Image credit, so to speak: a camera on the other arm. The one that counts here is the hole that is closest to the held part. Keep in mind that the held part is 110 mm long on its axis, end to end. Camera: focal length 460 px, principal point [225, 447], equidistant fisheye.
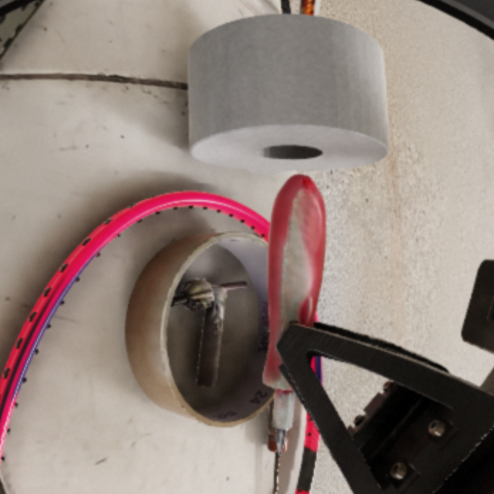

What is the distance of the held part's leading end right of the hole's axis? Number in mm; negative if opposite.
4.0

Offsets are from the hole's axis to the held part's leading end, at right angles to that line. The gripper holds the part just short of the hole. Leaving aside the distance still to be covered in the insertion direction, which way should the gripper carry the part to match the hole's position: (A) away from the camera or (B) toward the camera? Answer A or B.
A

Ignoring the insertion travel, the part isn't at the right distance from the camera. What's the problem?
It's too close to the camera.

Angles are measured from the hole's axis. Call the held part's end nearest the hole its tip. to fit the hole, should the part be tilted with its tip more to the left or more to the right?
left

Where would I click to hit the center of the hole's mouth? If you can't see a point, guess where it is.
[289, 152]

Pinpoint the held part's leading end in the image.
[300, 175]

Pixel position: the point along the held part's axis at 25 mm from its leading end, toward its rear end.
[297, 241]

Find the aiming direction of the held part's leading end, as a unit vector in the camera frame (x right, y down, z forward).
[0.05, -0.92, -0.39]

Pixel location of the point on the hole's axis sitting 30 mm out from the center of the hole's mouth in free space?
[291, 225]

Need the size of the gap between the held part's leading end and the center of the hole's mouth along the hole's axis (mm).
12.3

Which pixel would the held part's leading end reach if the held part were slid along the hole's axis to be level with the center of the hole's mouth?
[300, 143]
